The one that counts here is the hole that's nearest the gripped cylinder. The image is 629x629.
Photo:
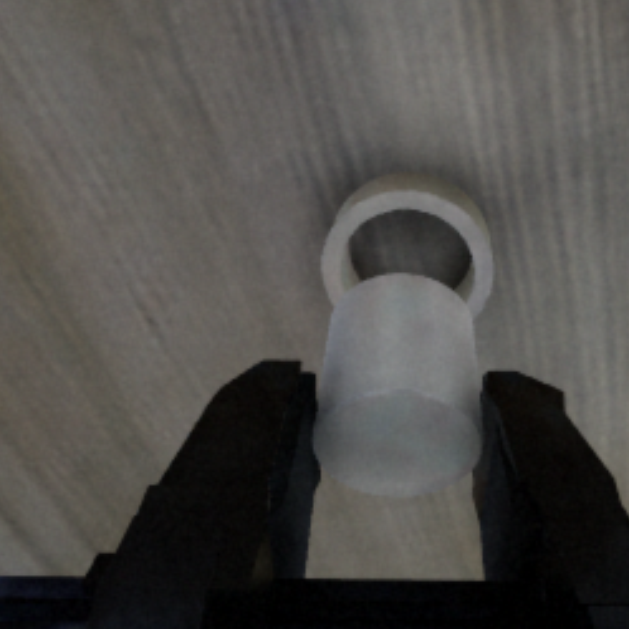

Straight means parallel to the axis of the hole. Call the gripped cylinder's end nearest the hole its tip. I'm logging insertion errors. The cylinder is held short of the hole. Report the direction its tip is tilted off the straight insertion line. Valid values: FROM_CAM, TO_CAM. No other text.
TO_CAM

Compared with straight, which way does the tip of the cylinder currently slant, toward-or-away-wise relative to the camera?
Toward the camera

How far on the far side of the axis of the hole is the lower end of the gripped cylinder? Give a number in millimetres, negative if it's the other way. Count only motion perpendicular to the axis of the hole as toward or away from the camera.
0

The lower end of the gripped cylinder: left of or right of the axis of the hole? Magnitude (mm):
0 mm

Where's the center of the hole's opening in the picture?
x=407, y=274

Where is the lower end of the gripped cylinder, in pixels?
x=401, y=330

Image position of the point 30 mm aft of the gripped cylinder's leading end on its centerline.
x=398, y=449

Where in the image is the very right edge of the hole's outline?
x=474, y=284

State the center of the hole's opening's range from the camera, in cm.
15.0 cm

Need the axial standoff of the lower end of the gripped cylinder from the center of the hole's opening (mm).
25 mm

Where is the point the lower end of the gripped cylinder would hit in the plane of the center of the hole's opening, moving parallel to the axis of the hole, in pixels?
x=409, y=276

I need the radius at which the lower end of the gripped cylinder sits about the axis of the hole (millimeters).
1 mm
